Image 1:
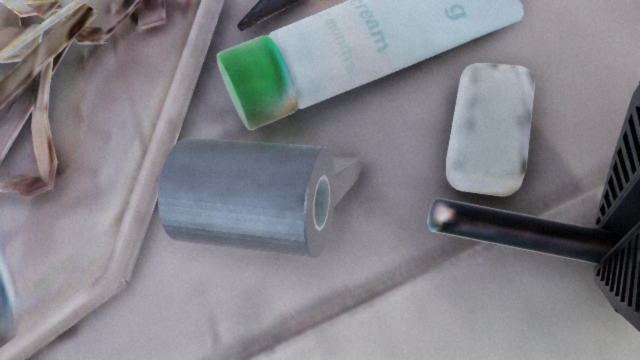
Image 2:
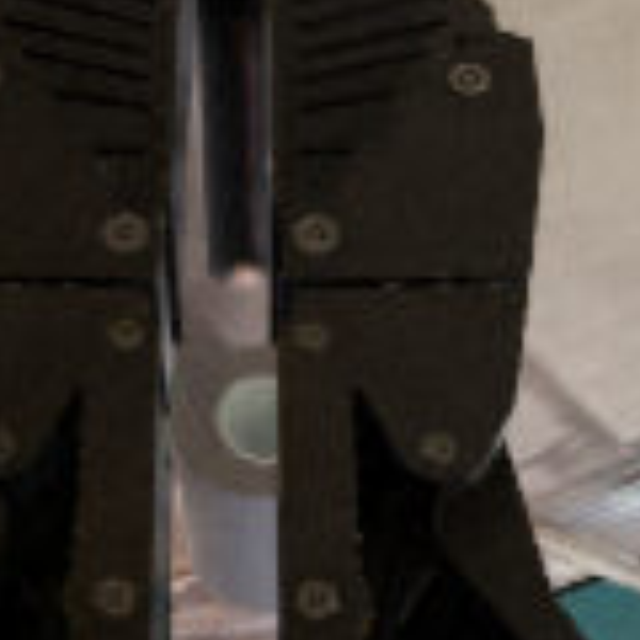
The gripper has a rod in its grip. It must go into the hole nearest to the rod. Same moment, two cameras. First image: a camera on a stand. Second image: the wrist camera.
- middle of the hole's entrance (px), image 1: (322, 202)
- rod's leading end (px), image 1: (430, 213)
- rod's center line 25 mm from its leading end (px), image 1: (517, 230)
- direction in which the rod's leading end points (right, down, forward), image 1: [-0.98, -0.19, 0.09]
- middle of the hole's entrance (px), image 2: (265, 419)
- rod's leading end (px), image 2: (236, 270)
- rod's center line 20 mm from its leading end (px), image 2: (234, 168)
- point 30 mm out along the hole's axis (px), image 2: (259, 312)
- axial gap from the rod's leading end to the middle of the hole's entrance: 30 mm
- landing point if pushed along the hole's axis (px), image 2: (244, 379)
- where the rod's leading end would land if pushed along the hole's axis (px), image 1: (329, 203)
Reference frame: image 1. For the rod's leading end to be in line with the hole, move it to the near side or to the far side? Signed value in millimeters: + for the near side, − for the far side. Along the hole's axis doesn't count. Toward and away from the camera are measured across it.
9
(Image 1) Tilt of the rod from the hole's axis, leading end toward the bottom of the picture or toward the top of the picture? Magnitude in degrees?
up, 6°
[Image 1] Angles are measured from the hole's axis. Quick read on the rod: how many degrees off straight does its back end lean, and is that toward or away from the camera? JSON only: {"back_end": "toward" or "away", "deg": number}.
{"back_end": "away", "deg": 10}
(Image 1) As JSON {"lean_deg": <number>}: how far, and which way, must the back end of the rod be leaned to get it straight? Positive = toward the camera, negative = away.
{"lean_deg": 10}
